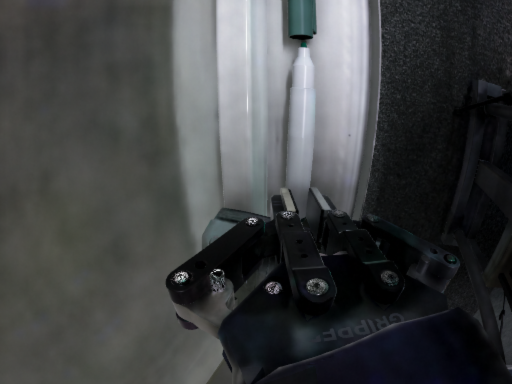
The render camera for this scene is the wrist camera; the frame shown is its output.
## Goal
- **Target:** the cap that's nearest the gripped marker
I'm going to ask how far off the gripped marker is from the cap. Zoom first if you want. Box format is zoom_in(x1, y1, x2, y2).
zoom_in(240, 0, 340, 100)
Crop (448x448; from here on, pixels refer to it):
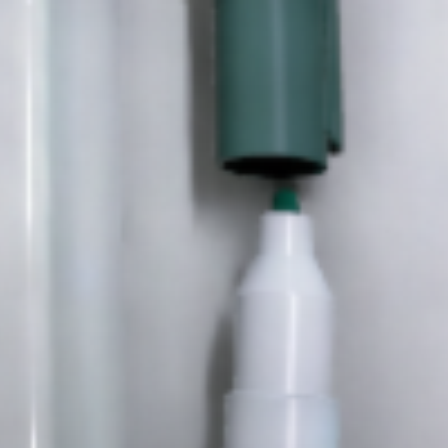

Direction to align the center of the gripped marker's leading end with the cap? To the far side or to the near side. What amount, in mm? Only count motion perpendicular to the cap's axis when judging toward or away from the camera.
Can't tell exactly from this view: probably between 1.0 mm to the near side and 11.0 mm to the far side. A closer look or another angle would help.
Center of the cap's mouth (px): (271, 166)
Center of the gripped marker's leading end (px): (285, 189)
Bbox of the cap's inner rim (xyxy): [221, 155, 321, 177]
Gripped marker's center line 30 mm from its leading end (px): (282, 396)
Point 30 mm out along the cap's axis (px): (272, 371)
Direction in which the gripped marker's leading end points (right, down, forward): [0.00, -0.91, -0.41]
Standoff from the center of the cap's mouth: 3.6 mm
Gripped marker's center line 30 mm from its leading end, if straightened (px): (285, 396)
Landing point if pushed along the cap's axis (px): (285, 165)
